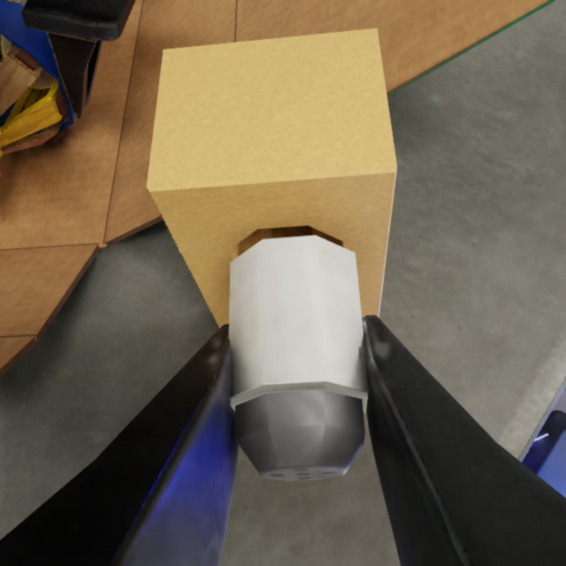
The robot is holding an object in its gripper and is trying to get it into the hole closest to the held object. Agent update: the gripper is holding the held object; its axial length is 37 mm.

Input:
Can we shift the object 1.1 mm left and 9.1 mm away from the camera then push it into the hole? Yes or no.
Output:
Yes. It's already straight, so go ahead.
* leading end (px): (294, 267)
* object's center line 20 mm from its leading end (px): (298, 370)
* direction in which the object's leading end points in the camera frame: [-0.03, -0.88, 0.47]
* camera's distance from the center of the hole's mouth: 11.5 cm
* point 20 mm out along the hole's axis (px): (290, 348)
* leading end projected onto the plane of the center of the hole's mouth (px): (293, 234)
